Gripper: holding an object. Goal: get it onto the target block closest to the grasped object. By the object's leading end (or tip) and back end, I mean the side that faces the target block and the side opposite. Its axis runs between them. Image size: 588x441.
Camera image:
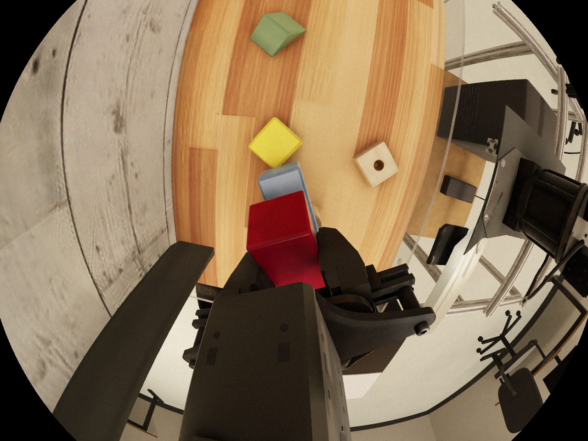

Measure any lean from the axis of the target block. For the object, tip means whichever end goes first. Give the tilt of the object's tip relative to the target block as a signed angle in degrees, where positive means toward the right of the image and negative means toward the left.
-7°
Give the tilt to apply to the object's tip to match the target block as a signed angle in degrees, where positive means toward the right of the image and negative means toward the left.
+7°
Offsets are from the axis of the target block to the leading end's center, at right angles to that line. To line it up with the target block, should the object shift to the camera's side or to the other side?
the camera's side
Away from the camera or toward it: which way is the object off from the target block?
away
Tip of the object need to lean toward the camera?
No
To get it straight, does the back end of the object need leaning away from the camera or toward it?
Toward the camera
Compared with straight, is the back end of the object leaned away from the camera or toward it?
Away from the camera
